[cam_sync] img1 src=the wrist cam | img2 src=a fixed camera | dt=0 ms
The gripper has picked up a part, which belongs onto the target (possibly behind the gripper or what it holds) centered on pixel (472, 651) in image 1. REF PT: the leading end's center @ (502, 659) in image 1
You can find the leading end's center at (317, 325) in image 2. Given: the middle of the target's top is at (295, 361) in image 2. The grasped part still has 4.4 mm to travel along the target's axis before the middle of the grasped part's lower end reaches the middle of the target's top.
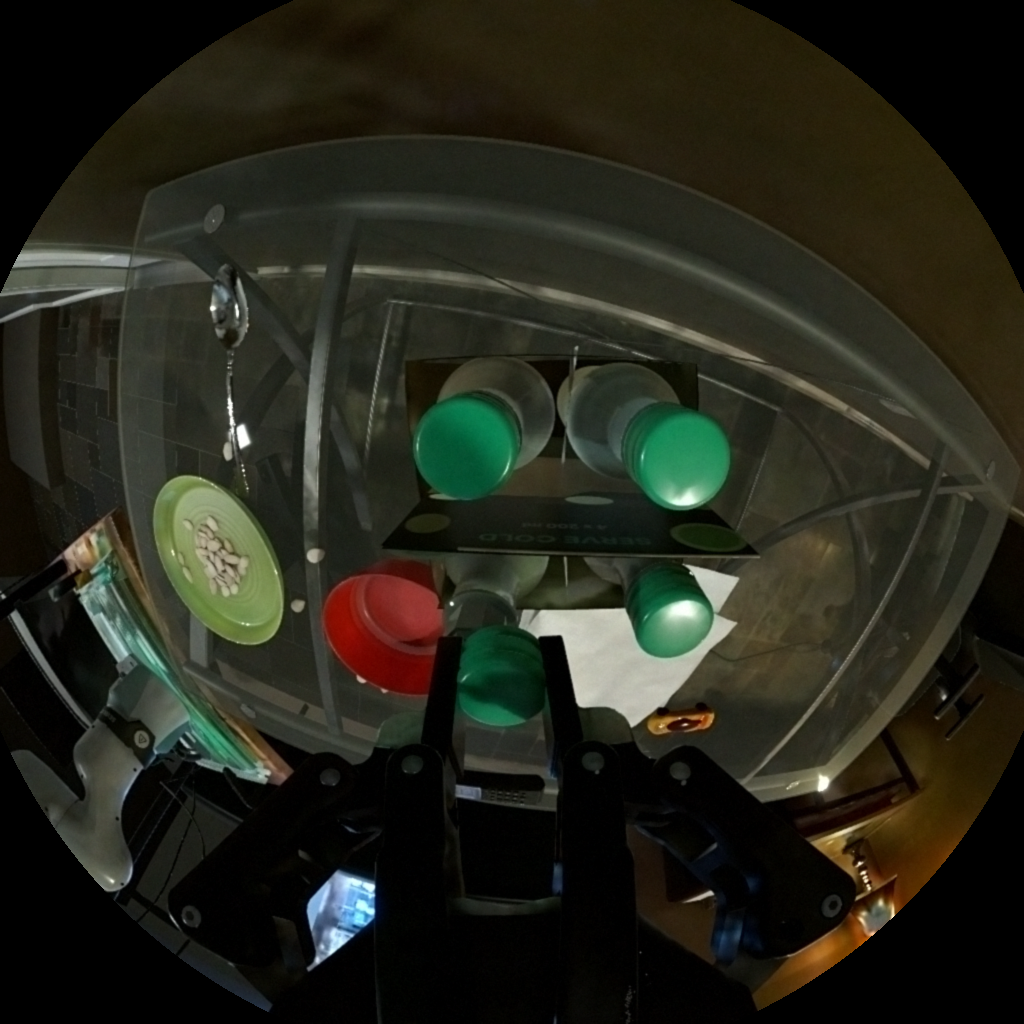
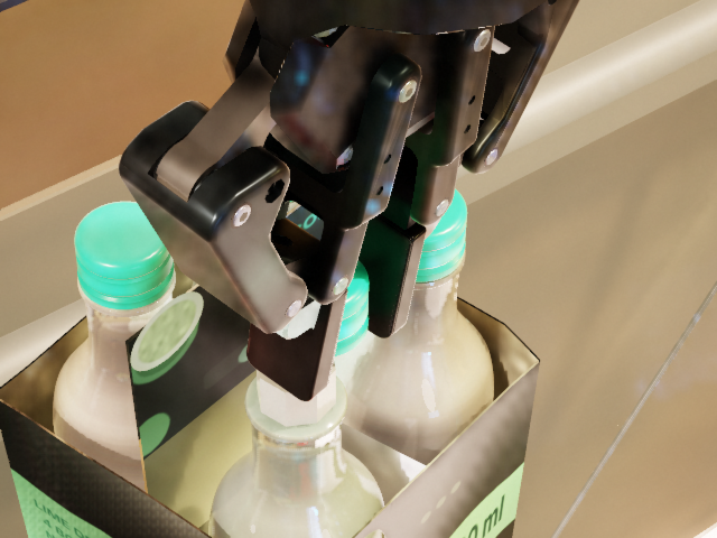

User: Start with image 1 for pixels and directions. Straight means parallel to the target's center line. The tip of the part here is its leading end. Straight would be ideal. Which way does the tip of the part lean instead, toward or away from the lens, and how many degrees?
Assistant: Away from the lens, 4°

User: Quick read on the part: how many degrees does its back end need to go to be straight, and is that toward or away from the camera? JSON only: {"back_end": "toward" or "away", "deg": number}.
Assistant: {"back_end": "away", "deg": 4}

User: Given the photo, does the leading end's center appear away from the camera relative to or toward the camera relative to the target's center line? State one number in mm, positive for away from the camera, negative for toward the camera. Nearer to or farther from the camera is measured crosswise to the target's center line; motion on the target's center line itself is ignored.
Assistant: -3

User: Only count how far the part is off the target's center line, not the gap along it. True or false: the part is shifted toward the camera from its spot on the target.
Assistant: True

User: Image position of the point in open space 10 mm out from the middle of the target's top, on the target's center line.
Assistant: (467, 673)

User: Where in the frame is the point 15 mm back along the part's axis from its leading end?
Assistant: (502, 694)

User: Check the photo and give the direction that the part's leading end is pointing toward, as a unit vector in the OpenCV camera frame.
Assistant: [-0.01, -0.30, 0.95]

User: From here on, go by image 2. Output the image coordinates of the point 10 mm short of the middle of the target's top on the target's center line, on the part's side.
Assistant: (295, 334)

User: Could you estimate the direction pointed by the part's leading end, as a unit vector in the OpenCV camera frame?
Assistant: [-0.02, 0.76, 0.65]

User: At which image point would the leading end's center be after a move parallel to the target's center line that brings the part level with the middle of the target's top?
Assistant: (317, 337)

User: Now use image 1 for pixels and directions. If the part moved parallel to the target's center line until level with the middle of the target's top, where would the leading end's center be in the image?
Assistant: (503, 649)
